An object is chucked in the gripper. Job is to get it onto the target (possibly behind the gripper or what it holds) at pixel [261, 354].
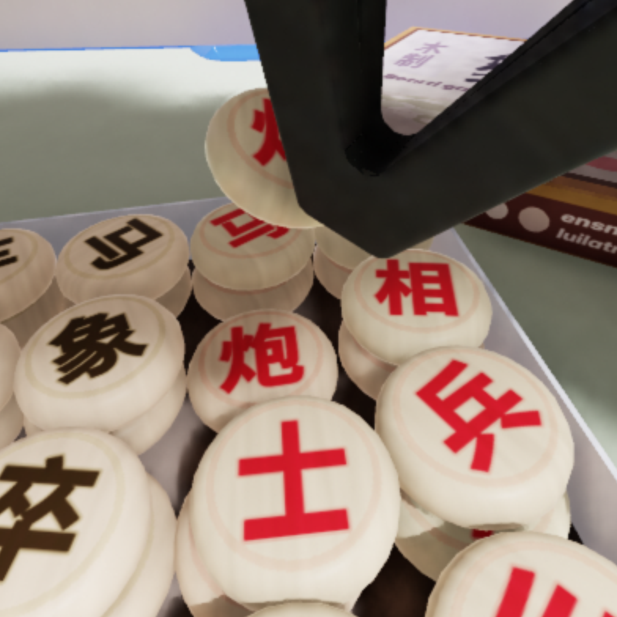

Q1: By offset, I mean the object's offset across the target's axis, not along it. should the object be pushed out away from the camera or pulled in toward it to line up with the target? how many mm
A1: pulled in toward the camera, 10.2 mm

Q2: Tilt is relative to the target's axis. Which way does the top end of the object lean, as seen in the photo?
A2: Right

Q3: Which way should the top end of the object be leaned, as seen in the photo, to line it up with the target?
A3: Left

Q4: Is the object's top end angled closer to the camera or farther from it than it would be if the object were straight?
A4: It's angled closer to the camera.

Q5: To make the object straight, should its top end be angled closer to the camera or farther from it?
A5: It should be angled farther from the camera.

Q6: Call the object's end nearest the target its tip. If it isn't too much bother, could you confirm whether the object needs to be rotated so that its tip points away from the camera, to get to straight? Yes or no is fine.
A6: No

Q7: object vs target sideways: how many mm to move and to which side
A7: 6.6 mm, left
